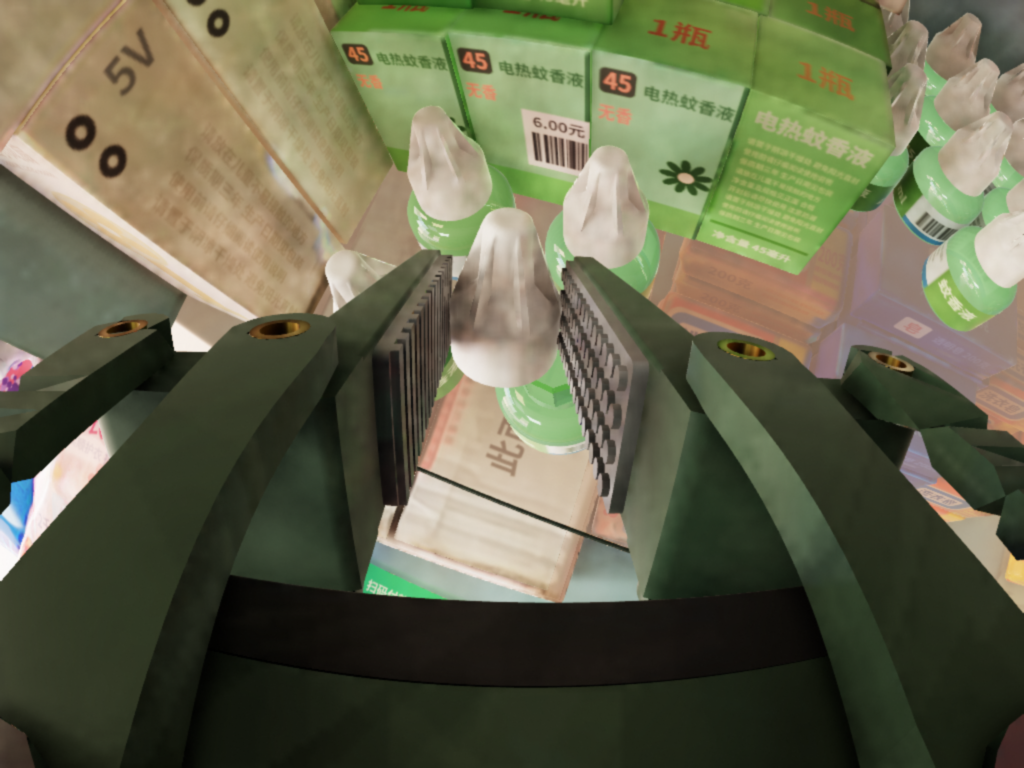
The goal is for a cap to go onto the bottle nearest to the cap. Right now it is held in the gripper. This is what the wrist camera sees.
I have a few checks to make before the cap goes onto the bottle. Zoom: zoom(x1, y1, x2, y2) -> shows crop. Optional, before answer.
zoom(360, 190, 640, 470)
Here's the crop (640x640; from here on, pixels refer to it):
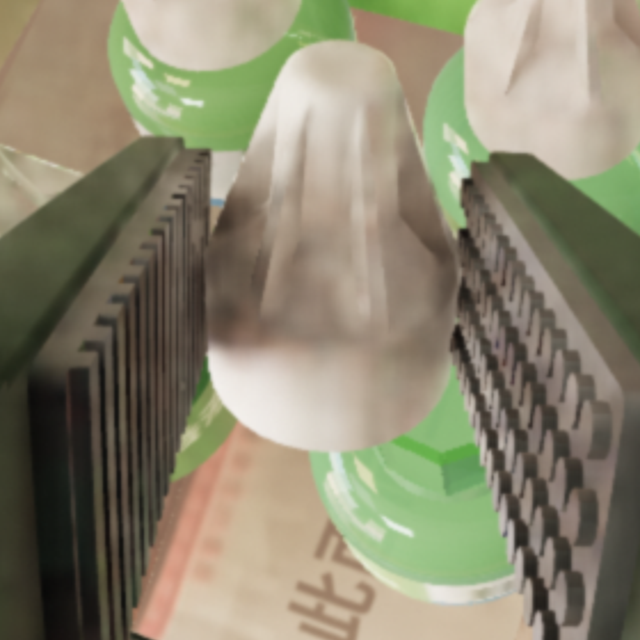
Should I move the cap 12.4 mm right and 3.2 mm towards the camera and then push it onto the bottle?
No. Swing the cap's top 12° left and 20° towards the camera, pivoting on its lower end. Then make that move, and slide it straight on.
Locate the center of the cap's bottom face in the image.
(329, 355)
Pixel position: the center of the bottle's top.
(447, 374)
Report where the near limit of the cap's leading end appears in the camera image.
(359, 451)
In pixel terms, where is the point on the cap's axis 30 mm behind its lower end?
(337, 144)
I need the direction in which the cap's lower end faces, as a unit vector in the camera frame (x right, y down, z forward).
[-0.03, 0.60, 0.80]
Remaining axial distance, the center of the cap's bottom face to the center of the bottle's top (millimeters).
6.6 mm
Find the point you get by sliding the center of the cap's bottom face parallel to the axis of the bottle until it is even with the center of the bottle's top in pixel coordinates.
(336, 374)
